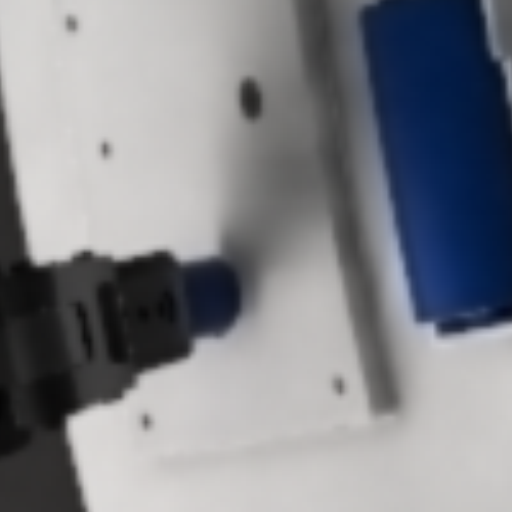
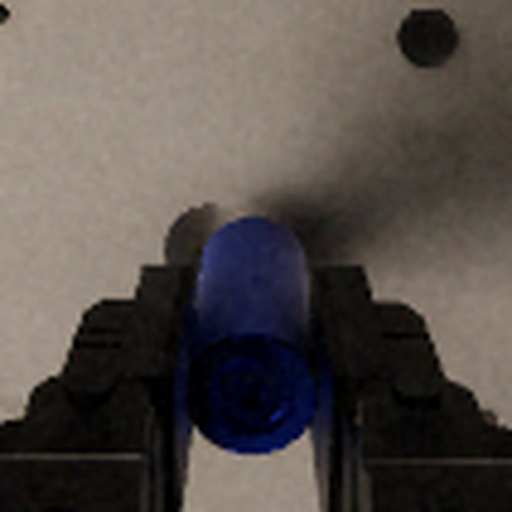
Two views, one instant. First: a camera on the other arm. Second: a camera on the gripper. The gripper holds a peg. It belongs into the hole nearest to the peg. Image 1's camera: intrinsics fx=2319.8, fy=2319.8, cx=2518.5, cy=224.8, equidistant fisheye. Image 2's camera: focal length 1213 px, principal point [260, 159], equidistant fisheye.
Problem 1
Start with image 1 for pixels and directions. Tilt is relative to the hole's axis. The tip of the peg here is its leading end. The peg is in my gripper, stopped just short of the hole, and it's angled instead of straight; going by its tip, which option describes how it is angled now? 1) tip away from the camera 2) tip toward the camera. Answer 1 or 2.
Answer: 1

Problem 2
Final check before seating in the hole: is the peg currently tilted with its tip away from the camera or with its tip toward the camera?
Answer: It is tilted with its tip 15° away from the camera.

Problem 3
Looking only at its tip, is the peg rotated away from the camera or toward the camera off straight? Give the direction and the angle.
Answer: Away from the camera, 15°

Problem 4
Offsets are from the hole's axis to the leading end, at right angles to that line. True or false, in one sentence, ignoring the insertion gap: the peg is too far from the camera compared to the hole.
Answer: False, it is not too far from the camera.
